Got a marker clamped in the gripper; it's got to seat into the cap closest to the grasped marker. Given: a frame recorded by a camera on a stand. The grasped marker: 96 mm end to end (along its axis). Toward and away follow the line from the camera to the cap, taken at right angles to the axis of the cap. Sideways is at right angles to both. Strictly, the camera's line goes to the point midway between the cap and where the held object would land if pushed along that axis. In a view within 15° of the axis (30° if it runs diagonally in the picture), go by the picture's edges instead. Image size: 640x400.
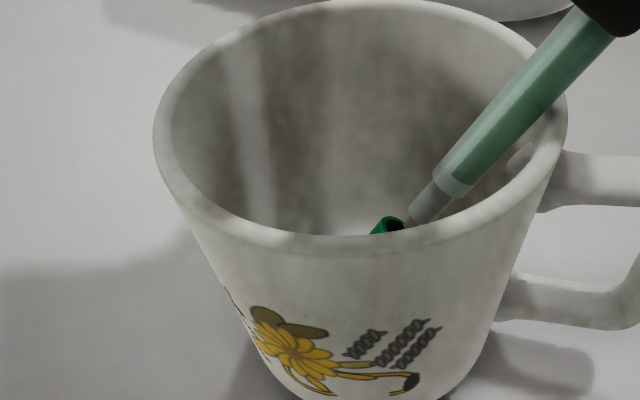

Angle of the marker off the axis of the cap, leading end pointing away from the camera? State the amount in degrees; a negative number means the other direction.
2
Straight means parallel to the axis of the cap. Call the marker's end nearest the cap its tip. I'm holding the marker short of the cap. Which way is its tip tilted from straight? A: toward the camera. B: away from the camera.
B
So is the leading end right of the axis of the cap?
Yes
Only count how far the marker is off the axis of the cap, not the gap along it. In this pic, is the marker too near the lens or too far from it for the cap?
Too near
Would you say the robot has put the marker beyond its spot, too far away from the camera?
No
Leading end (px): [402, 233]
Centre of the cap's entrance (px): [396, 229]
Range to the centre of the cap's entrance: 17.5 cm
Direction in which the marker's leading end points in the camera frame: [-0.45, 0.62, 0.64]
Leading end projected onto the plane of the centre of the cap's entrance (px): [398, 238]
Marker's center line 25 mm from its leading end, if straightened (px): [458, 171]
